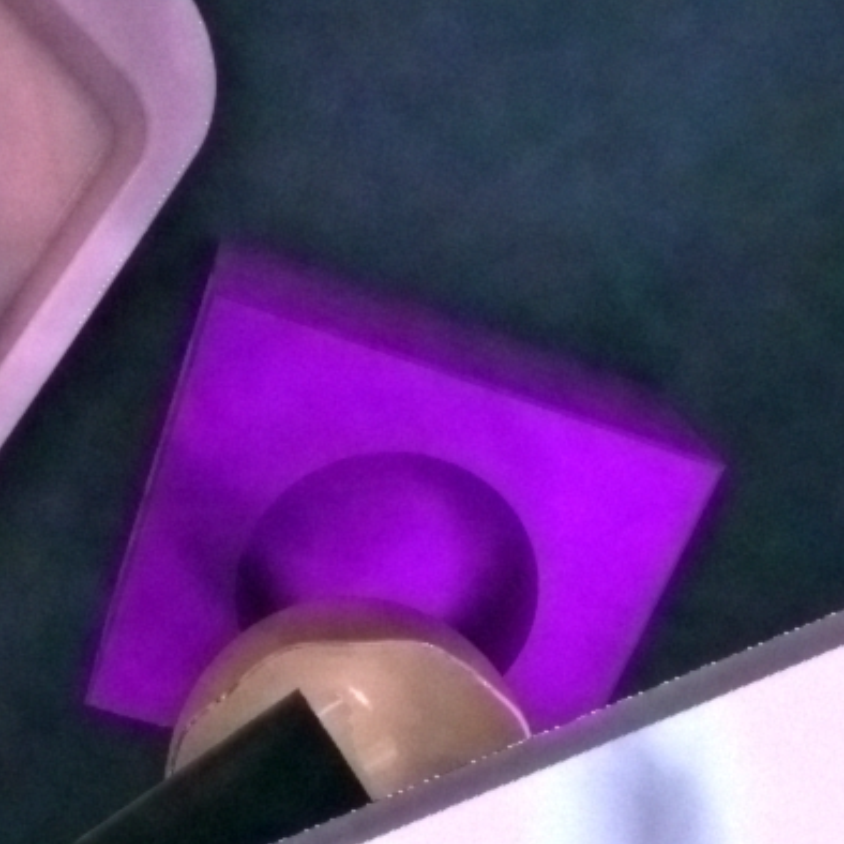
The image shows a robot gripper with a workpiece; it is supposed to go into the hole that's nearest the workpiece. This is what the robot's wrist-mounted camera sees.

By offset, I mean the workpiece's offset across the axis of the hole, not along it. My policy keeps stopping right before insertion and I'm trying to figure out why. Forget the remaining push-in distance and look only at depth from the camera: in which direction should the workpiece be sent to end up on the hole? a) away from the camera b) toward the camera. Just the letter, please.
b
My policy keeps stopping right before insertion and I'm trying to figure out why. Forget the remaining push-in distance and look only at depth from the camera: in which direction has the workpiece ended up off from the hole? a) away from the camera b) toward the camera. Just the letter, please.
a
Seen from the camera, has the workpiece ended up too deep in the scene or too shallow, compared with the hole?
Too deep
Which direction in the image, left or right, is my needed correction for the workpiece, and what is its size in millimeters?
Right, 8.6 mm
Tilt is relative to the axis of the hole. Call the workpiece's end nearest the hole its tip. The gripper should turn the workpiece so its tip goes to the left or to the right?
So the tip goes to the right.
